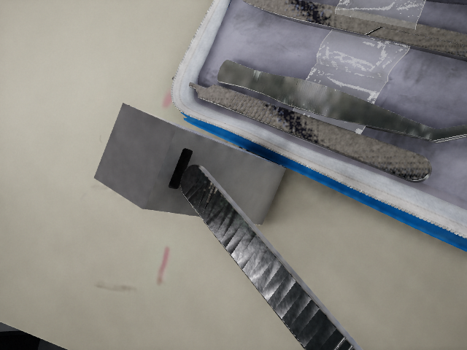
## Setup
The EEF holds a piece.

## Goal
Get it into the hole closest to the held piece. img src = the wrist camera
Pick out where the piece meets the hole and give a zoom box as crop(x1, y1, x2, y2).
crop(150, 90, 320, 260)
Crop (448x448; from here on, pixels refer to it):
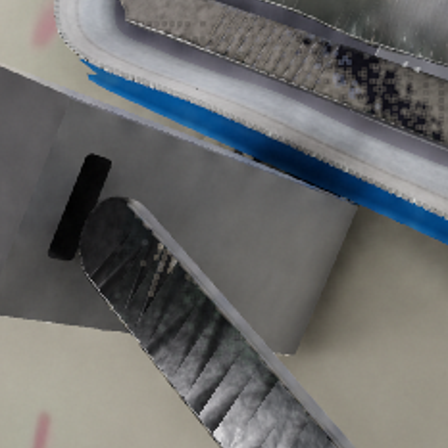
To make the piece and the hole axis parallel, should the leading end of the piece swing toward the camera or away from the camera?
Toward
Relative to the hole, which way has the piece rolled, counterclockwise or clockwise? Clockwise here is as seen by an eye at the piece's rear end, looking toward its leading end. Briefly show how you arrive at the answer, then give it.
Across its leading end, its midline runs from [78, 242] to [109, 190]
Matched to the hole, that would run from [76, 242] to [110, 190]
So it's rolled about 3° counterclockwise
=> Counterclockwise
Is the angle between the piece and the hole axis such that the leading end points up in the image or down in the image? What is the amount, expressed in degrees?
16° up
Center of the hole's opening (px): [80, 208]
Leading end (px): [93, 216]
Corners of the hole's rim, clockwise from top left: [87, 151], [114, 160], [72, 262], [45, 256]
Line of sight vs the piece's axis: 47°
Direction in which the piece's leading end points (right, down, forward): [-0.53, -0.56, 0.63]
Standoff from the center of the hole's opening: 2.2 mm
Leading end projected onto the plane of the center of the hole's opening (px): [79, 209]
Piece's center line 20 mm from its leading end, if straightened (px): [233, 288]
